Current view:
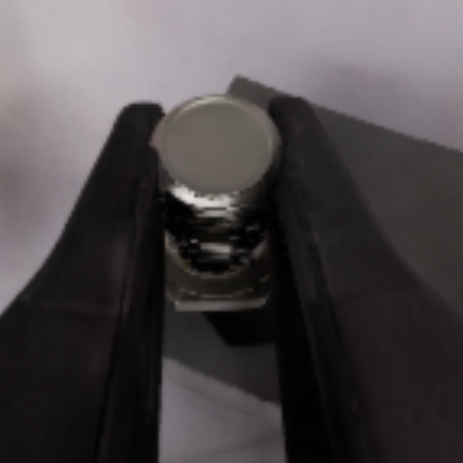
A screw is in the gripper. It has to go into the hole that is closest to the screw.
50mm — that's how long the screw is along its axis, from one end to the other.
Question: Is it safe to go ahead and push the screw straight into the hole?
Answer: Not yet. Swing the screw's tail end 3.6 degrees further from the camera, pivoting on its leading end. Move the screw 9 mm to the right and 2 mm nearer to the camera. Then push it straight in.
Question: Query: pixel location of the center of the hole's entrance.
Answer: (267, 276)
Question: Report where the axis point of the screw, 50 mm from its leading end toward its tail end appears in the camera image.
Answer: (216, 145)
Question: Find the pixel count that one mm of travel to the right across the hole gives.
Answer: 5.7
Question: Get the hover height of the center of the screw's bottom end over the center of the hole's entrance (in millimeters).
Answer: 10 mm
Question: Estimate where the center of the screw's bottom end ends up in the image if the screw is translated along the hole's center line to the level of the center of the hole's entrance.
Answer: (217, 263)
